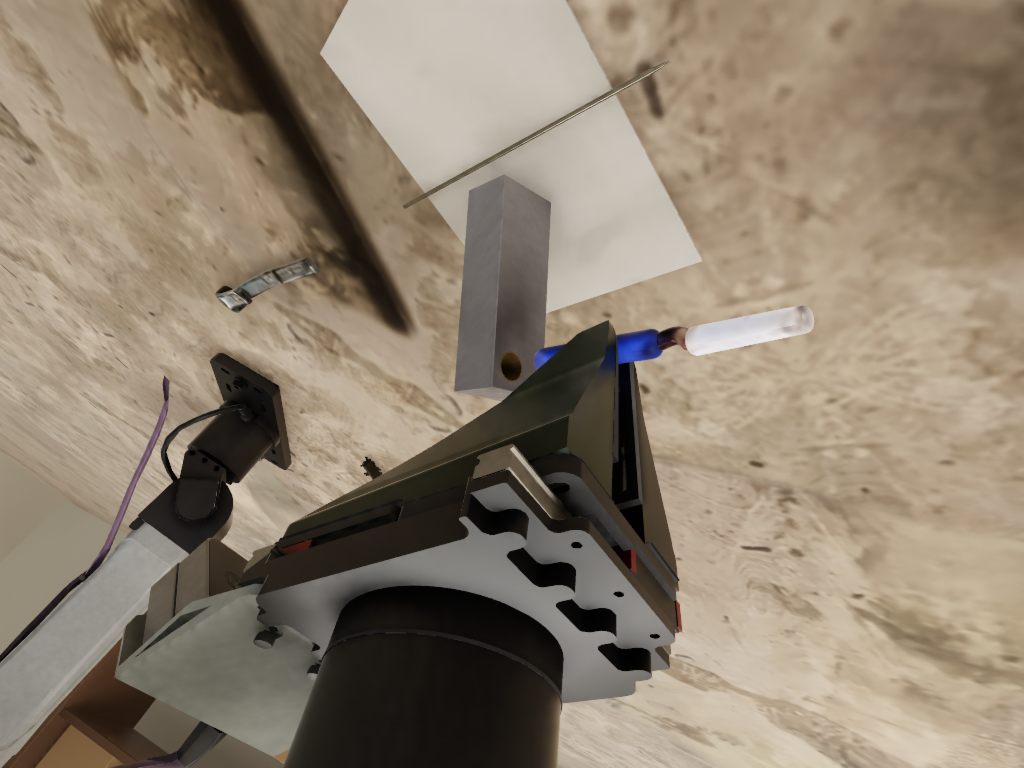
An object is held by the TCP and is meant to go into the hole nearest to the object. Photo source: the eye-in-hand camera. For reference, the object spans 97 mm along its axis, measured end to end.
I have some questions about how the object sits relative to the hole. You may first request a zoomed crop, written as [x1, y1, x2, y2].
[470, 320, 570, 420]
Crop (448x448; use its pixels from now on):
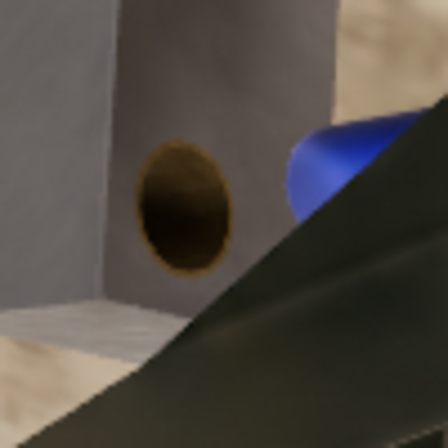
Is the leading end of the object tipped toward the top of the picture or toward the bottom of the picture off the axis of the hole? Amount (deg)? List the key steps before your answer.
Leading end at (309, 189)
10 mm back along its center line: (400, 172)
If it were straight, that would be at (400, 175)
The difference has a component of 2.9 px toward the top of the picture
At about 12.16 px/mm, that's 2.9 / 12.16 = 0.2 mm
Its tail end leans asin(0.2 / 10) = 1° that way, so its leading end points toward the bottom of the picture
Answer: down, 1°
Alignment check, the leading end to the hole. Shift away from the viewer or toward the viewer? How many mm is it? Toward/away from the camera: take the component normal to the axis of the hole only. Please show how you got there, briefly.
Leading end at (309, 189), hole at (185, 209)
Gap along the axis ≈ 12.0 mm
Pushed straight in, it lands at (206, 204)
Its miss has a component of 21.3 px away from the viewer
Scale that way ≈ 7.76 px/mm
Offset = 21.3 / 7.76 = 2.7 mm
Answer: toward, 2.7 mm
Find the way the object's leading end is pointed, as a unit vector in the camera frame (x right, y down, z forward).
[-0.72, 0.11, 0.69]
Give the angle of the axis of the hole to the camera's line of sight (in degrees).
47°
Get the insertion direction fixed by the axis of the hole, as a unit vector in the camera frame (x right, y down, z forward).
[-0.72, 0.09, 0.69]
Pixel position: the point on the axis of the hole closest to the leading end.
(288, 194)
